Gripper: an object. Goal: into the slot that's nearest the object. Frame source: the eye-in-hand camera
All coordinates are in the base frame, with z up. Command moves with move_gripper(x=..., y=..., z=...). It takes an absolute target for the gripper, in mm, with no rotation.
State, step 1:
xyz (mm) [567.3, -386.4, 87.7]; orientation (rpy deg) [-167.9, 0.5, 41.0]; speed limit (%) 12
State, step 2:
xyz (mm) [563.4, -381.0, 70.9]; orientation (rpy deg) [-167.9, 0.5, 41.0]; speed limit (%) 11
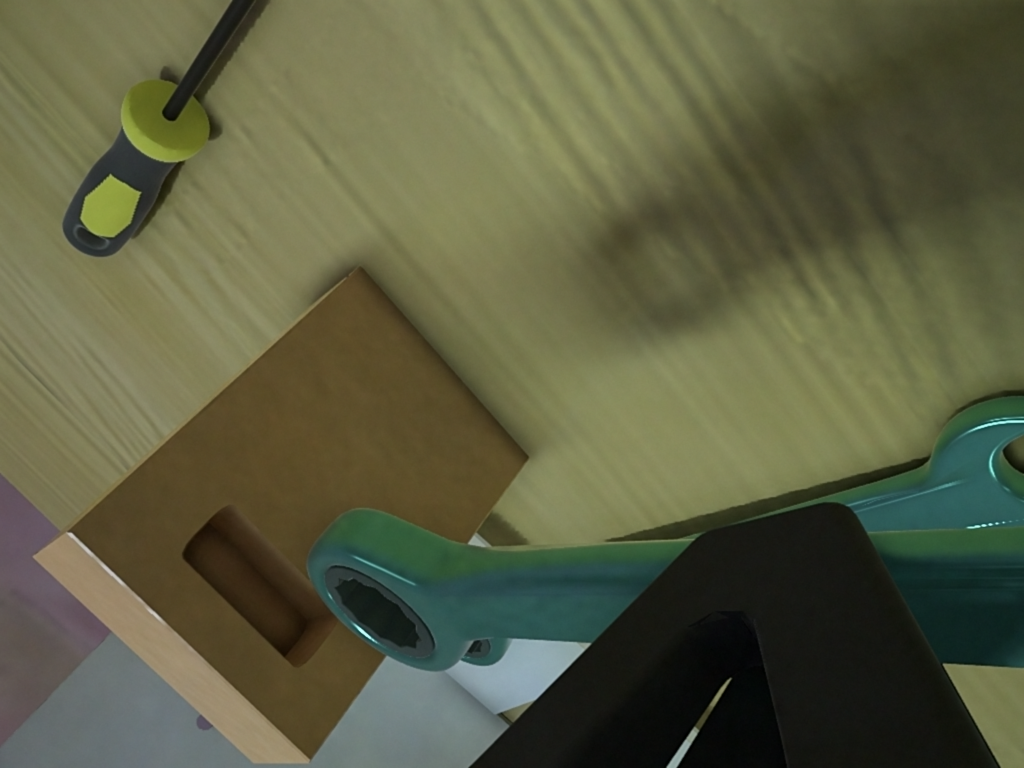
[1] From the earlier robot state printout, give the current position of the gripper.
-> [563.4, -381.0, 70.9]
